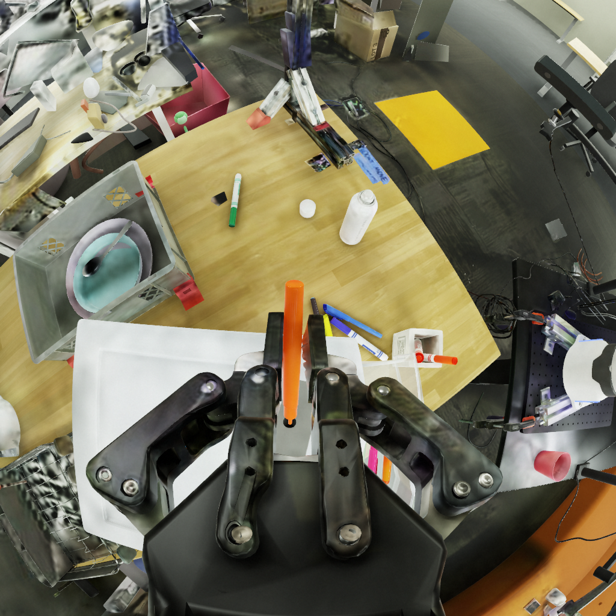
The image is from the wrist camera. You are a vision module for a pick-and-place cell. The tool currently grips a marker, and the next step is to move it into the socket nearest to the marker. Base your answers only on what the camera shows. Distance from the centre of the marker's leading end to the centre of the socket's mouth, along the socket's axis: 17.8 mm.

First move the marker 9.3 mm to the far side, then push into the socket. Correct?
Not yet. Swing the marker's back end 14 degrees to the near side, pivoting on its leading end. Then make that move, and slide it straight in.
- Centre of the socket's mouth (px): (289, 421)
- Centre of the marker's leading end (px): (290, 423)
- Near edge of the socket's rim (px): (289, 427)
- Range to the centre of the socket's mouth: 21.8 cm
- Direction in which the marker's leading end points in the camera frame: [-0.06, 0.86, 0.50]
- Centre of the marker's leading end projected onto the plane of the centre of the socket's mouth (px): (289, 434)
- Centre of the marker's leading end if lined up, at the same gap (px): (290, 411)
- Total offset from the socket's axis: 9.4 mm
